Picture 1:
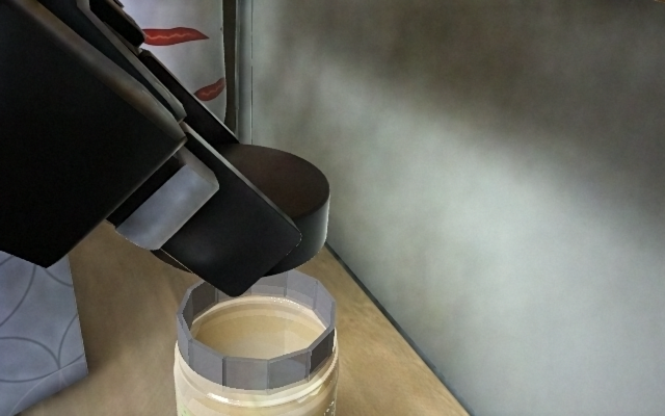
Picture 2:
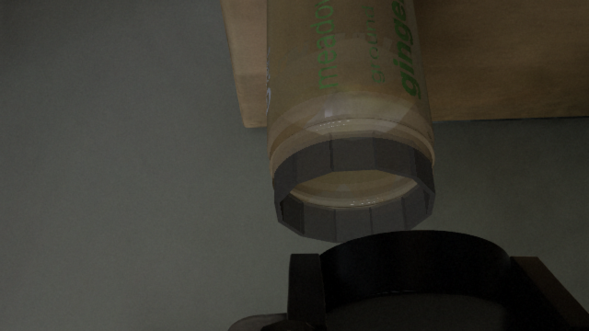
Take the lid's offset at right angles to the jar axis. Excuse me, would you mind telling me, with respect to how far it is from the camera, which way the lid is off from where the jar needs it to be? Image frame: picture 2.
Too near the camera
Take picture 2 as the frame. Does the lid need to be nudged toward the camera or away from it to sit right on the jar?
Away from it
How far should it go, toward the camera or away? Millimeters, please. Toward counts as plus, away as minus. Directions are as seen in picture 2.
-1 mm
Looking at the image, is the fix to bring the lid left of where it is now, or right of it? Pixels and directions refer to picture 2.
The fix is to bring it left.
